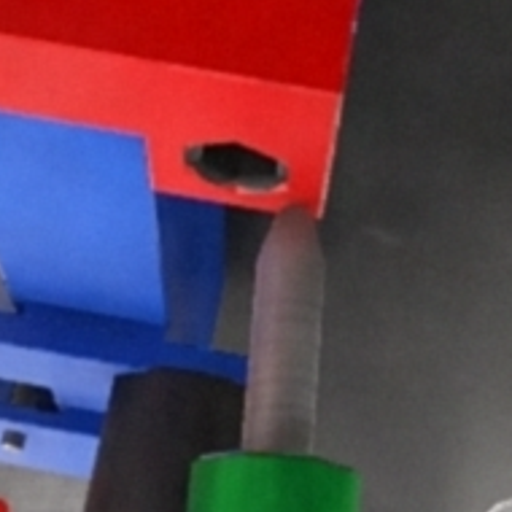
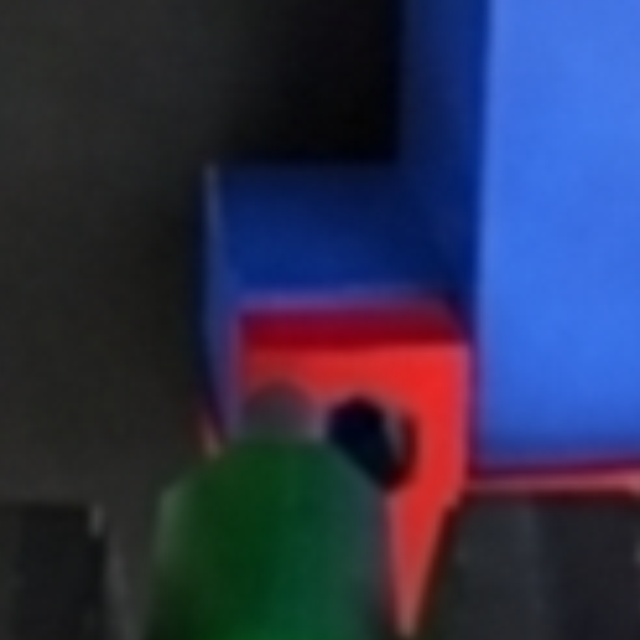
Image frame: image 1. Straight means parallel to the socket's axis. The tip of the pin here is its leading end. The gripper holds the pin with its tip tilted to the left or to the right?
The tip is tilted to the left.

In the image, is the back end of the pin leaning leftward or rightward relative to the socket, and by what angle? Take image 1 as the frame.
Rightward, 6°

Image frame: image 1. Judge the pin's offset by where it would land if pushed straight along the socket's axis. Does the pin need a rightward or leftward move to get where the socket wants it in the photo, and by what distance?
Leftward, 5.9 mm

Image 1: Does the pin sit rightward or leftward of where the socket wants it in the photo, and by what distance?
Rightward, 5.9 mm

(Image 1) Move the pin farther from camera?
No

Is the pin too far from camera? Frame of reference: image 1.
Yes

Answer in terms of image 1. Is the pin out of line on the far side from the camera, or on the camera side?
On the far side from the camera, 4.7 mm.
